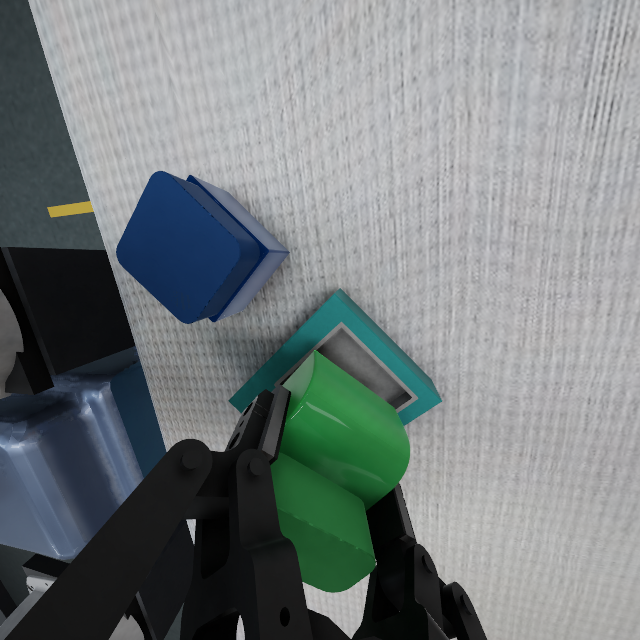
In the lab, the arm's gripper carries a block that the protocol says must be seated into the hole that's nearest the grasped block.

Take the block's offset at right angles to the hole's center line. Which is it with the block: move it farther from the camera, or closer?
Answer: Move it closer to the camera, 7 mm.
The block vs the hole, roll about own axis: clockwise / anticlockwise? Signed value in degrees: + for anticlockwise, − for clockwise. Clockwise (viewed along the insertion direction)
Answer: 4
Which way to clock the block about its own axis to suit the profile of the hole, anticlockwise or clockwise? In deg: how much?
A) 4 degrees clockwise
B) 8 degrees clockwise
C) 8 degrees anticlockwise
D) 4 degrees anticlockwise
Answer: A
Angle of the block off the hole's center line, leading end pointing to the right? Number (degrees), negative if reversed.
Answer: -15
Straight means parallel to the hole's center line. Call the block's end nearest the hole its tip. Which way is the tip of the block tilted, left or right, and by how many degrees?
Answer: Left, 15 degrees
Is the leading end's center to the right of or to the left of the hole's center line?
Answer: Left
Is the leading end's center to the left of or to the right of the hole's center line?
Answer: Left
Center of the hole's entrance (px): (341, 391)
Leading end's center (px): (321, 416)
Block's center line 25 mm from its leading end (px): (324, 451)
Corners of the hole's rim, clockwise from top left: (278, 385), (341, 326), (412, 397), (341, 446)
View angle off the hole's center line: 33 degrees
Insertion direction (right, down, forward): [0.21, -0.25, 0.94]
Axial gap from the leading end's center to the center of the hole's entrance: 22 mm
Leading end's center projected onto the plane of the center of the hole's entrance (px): (328, 395)
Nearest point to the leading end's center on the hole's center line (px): (336, 411)
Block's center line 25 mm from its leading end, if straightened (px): (311, 448)
